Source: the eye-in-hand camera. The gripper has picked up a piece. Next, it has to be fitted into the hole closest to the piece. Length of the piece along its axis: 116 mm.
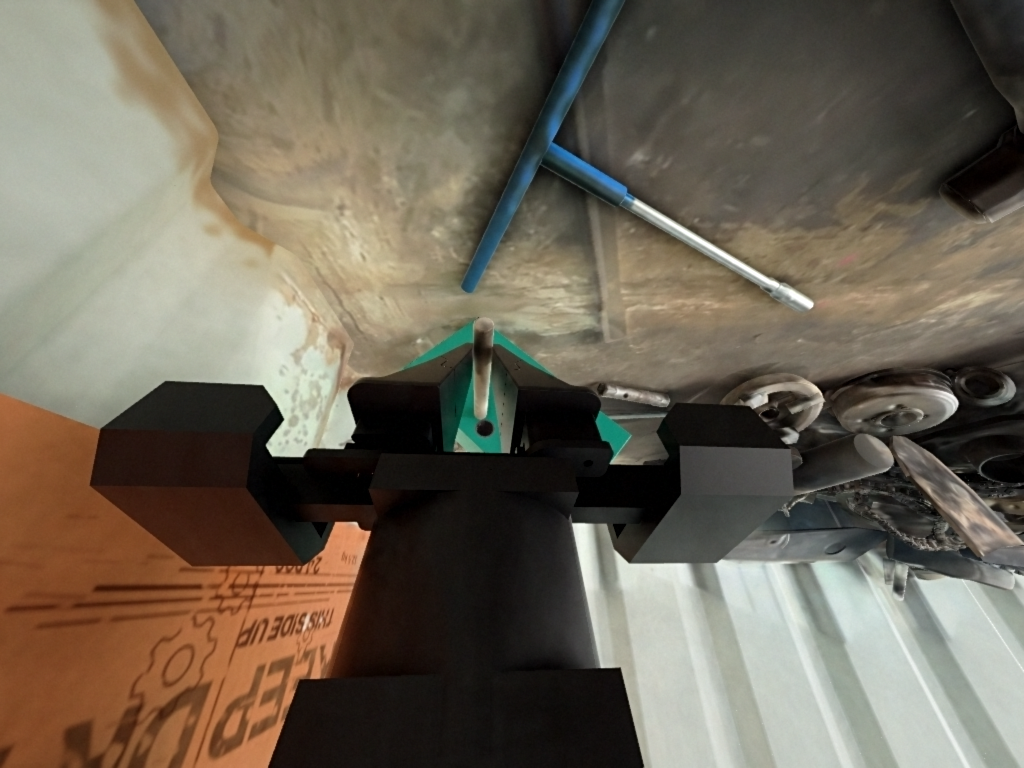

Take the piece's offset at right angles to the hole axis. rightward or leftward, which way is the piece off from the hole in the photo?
leftward
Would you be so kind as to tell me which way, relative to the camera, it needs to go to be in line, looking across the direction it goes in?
Toward the camera
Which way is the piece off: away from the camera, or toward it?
away
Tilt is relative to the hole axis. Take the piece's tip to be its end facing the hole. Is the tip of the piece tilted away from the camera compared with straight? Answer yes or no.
yes
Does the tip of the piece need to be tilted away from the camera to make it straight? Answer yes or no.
no
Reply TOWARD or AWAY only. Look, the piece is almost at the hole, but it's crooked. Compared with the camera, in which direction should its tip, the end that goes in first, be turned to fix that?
TOWARD
